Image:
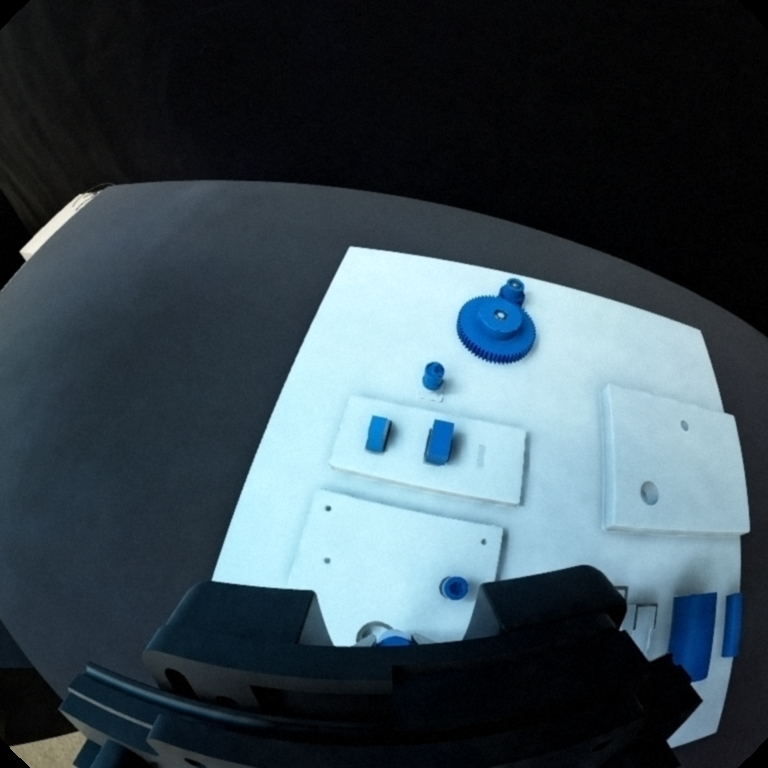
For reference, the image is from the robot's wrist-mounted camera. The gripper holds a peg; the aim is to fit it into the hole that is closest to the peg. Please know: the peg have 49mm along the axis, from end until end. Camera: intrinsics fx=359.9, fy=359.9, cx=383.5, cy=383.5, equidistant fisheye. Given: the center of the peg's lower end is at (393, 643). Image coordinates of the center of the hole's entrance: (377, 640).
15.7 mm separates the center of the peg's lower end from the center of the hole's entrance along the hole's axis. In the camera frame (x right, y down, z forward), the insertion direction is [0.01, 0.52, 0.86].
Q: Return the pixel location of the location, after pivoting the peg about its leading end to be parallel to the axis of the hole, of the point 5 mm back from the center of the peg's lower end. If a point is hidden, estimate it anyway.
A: (393, 645)

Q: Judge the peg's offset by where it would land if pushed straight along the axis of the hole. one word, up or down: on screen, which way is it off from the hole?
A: up

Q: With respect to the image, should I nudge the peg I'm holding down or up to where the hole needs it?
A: down

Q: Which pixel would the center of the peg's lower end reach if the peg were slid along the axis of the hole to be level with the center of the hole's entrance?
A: (393, 639)

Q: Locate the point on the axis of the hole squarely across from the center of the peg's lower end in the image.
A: (376, 645)

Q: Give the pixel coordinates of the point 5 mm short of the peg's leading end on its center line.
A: (393, 644)

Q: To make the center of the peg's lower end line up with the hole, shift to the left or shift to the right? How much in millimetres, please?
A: 8.6 mm left

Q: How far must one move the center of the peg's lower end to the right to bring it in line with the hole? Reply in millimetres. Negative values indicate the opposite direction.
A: -8.6

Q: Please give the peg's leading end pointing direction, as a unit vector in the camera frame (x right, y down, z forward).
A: [0.02, 0.58, 0.81]

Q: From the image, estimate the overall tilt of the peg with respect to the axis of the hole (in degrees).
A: 4

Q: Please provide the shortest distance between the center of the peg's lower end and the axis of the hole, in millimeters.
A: 8.7
